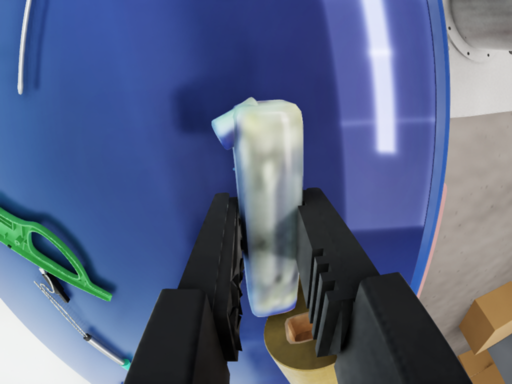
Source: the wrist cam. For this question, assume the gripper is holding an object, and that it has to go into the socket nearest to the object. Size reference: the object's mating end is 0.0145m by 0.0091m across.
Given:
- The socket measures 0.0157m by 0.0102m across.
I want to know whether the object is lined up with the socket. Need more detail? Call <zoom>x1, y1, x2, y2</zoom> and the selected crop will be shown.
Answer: <zoom>140, 150, 350, 360</zoom>
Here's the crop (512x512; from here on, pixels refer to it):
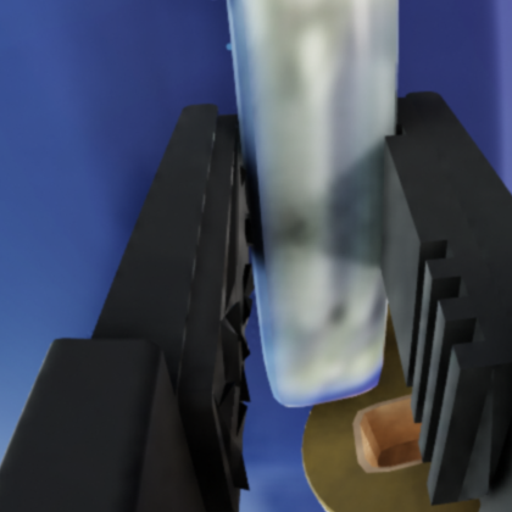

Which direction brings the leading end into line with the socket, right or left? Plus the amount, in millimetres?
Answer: 9.5 mm right

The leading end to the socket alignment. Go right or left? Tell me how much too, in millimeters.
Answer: 9.5 mm right

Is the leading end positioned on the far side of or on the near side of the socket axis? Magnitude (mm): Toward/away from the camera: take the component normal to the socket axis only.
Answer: 6.7 mm to the far side

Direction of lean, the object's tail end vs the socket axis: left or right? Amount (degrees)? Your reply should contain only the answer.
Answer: 15° right

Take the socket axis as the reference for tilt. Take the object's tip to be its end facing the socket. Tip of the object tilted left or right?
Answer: Left

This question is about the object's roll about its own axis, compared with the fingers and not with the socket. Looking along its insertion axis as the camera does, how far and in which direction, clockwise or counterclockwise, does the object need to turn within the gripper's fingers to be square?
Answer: It needs to turn 9° clockwise in the fingers.

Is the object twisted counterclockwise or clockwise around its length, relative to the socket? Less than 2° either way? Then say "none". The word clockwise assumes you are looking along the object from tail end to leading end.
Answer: Counterclockwise

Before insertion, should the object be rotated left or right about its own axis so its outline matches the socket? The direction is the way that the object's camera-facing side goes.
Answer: Left

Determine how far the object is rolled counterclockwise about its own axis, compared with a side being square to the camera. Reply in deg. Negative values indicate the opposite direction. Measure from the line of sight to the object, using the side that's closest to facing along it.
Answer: 12
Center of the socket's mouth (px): (418, 426)
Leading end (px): (323, 382)
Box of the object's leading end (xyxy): [269, 351, 379, 416]
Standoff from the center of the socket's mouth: 8.7 mm
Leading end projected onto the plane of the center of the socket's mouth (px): (339, 416)
